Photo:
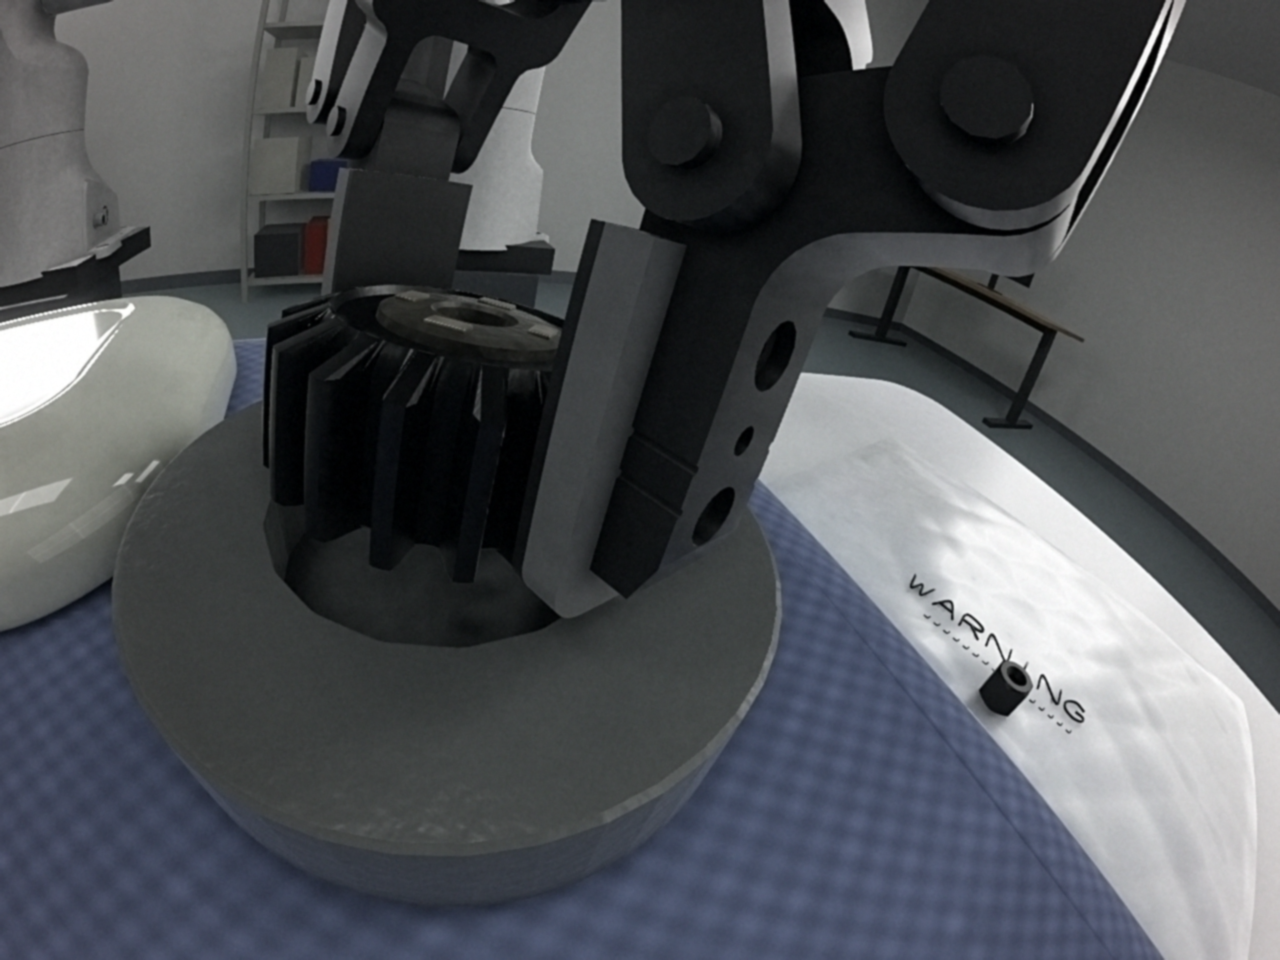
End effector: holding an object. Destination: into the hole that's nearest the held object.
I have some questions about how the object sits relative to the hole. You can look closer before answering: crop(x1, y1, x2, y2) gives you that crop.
crop(40, 120, 790, 870)
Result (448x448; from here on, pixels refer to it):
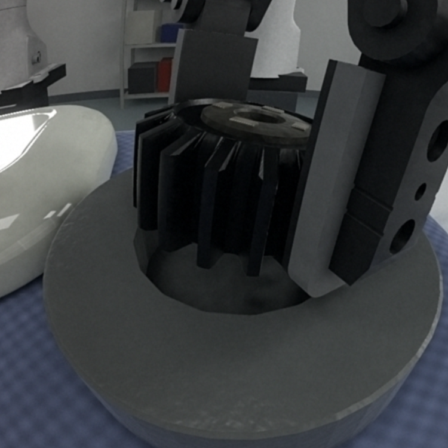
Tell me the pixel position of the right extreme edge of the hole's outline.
x=346, y=227
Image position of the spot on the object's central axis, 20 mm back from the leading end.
x=257, y=127
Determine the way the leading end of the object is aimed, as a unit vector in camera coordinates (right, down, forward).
[-0.30, 0.86, 0.41]
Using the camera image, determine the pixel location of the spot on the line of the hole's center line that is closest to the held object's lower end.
x=241, y=209
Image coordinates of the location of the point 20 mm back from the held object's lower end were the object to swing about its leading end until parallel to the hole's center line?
x=245, y=128
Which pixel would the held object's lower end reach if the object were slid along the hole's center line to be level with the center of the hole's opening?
x=241, y=225
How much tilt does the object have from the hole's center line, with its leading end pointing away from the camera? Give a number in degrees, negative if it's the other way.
-5
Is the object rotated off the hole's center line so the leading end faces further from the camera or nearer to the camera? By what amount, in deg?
nearer, 5 deg
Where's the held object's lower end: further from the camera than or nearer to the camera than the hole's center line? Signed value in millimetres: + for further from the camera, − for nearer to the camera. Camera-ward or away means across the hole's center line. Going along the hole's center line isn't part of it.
+0.7
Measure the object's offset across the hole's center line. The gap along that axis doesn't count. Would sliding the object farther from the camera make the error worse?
Yes
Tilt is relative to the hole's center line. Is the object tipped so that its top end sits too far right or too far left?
right
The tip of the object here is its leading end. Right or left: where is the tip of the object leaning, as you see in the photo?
left
